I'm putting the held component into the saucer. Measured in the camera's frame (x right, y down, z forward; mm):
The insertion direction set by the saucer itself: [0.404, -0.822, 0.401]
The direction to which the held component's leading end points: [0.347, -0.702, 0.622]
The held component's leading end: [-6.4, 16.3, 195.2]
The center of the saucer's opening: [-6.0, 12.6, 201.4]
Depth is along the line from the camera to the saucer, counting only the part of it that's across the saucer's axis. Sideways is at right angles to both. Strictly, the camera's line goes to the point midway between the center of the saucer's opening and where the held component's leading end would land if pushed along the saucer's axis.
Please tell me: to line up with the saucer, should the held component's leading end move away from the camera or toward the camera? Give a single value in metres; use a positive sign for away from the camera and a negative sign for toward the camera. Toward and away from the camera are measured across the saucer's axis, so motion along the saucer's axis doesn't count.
0.004
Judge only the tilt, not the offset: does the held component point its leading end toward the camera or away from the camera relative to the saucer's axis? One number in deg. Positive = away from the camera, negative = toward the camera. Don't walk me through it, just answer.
15
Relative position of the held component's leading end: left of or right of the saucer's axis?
Right
